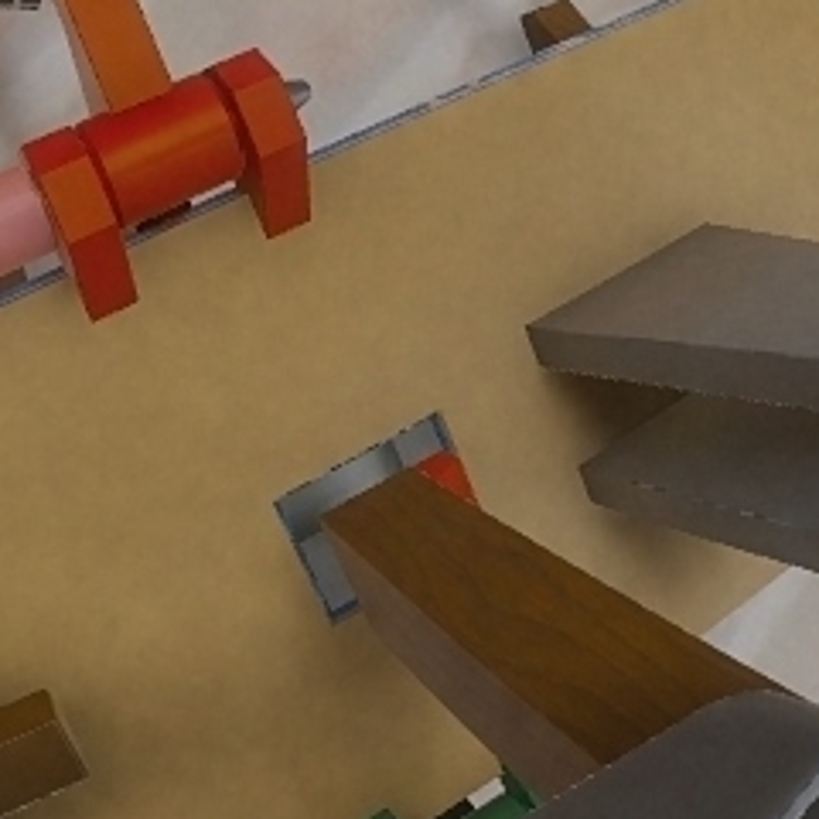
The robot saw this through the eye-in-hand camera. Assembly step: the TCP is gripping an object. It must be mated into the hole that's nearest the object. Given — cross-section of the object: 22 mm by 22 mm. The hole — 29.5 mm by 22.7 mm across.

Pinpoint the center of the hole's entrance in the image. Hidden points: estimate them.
(386, 518)

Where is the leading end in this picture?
(405, 537)

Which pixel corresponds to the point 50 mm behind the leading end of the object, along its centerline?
(573, 663)

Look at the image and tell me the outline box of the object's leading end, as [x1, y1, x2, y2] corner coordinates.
[315, 443, 489, 628]

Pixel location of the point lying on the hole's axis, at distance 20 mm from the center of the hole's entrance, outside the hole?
(439, 550)

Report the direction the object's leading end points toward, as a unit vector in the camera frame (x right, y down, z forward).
[-0.34, -0.04, 0.94]

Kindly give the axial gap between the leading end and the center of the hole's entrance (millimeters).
15.0 mm

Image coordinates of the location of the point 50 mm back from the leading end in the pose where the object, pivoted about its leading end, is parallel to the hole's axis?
(585, 643)

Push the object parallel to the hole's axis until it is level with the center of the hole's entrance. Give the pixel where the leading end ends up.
(368, 514)

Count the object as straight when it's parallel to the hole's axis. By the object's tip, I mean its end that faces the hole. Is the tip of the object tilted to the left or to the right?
The tip is tilted to the right.

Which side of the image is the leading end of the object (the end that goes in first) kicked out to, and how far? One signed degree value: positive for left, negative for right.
-2°

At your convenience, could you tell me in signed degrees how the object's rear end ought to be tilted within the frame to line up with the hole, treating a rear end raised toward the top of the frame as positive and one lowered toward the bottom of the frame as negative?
+3°

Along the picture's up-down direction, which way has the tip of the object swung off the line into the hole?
Upward

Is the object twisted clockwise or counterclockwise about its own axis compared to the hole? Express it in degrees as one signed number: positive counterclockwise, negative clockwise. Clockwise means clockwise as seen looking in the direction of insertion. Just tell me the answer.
1

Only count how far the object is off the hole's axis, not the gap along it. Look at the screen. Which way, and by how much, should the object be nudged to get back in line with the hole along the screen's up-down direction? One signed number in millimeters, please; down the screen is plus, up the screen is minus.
+1.1 mm

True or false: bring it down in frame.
True

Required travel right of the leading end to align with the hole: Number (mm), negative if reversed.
3.3

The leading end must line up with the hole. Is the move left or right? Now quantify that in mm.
right, 3.3 mm

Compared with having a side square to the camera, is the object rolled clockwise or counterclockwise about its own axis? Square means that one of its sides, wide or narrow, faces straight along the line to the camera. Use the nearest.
clockwise
